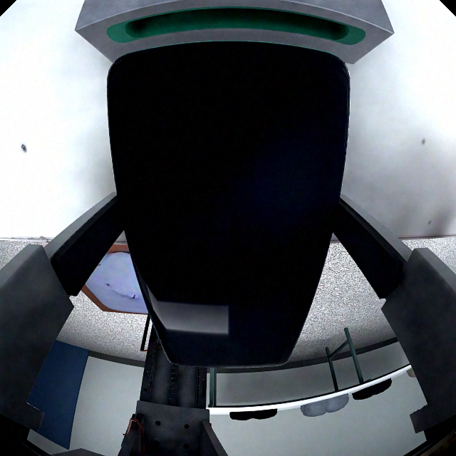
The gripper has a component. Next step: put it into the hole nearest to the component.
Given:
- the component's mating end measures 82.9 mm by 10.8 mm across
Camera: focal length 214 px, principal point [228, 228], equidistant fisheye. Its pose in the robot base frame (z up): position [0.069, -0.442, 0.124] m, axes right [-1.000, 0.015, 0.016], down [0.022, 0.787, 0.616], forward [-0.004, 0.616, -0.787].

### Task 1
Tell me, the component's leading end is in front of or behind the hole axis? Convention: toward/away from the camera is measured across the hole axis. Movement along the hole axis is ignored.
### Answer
in front
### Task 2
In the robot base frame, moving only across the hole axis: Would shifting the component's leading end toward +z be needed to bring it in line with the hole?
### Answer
no
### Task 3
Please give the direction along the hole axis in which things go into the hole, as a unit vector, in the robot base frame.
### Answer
[0.00, -0.91, -0.41]
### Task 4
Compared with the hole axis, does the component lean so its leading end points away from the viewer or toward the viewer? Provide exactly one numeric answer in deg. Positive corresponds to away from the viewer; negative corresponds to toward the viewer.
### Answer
-13.0
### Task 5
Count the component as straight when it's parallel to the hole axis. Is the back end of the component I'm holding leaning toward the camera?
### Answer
No.
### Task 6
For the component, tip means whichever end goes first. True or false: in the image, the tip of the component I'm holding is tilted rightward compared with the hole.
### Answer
True
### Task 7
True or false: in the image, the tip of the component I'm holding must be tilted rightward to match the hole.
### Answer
False
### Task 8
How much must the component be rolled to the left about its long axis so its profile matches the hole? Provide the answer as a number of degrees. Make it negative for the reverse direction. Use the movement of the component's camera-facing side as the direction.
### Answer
-0.9
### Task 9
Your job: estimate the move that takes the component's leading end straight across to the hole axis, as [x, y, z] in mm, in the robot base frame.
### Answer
[-4.3, 1.1, -2.4]
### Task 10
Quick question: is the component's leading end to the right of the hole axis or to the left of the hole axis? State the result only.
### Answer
left
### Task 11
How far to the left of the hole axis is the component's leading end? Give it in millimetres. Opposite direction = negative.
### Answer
4.1
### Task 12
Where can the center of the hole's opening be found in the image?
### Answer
[239, 18]
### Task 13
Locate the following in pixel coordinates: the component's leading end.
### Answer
[228, 42]
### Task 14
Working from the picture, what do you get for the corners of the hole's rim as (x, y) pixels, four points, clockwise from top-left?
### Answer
[119, 24], [354, 28], [341, 41], [131, 39]
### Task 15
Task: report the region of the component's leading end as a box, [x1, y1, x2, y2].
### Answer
[114, 52, 342, 59]
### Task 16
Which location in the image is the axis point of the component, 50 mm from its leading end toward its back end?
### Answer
[228, 186]
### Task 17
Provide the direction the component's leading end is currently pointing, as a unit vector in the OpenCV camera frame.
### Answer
[0.00, -0.89, -0.45]
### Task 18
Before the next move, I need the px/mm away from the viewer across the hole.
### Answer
1.6
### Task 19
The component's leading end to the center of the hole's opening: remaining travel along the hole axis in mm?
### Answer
14.1 mm
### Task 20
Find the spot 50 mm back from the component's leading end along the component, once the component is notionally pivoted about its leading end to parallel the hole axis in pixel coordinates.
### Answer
[231, 192]
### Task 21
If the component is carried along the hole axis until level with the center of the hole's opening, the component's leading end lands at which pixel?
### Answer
[227, 13]
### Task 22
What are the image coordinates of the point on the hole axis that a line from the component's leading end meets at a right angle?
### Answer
[241, 46]
